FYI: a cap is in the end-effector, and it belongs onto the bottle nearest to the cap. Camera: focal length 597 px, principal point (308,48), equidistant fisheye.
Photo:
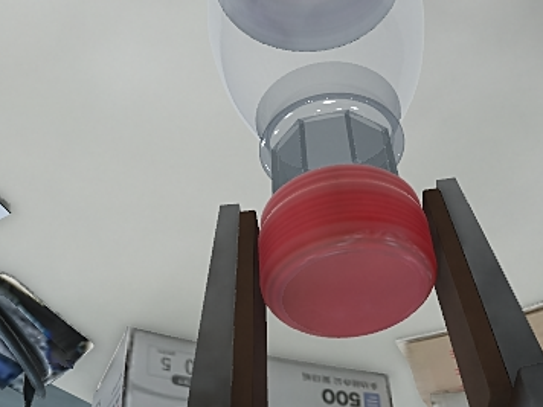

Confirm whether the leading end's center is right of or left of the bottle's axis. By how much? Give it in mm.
Left, 0.1 mm

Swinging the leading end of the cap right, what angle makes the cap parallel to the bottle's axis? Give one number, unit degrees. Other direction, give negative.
1

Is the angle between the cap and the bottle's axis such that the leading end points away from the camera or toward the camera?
Away

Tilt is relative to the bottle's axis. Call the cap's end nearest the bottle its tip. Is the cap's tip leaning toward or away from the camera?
It's leaning away from the camera.

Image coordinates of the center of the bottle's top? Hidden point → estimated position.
(339,205)

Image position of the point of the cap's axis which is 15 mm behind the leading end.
(349,282)

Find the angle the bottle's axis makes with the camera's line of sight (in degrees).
50°

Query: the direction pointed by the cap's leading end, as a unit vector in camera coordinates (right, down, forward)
[-0.06, -0.48, 0.87]

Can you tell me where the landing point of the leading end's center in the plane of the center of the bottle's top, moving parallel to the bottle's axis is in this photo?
(339,207)

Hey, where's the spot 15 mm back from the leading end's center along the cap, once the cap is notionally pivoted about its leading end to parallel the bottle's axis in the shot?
(349,287)

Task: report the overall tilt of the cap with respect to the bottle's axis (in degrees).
6°
